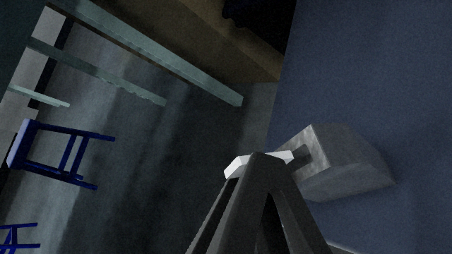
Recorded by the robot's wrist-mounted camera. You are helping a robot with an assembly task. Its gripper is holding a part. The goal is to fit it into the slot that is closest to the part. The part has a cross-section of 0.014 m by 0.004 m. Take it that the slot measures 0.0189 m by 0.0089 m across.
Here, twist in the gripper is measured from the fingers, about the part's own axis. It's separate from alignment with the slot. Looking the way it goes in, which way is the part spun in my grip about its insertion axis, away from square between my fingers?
Counterclockwise
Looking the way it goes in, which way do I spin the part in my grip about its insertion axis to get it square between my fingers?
Clockwise
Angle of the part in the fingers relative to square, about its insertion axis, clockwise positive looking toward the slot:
-5.1°
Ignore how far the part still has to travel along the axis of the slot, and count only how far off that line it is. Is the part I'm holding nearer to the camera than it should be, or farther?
It's nearer than it should be.
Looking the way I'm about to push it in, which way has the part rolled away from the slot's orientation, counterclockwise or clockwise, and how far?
Counterclockwise, 4.2°.
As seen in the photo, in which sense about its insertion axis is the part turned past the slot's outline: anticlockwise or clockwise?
anticlockwise
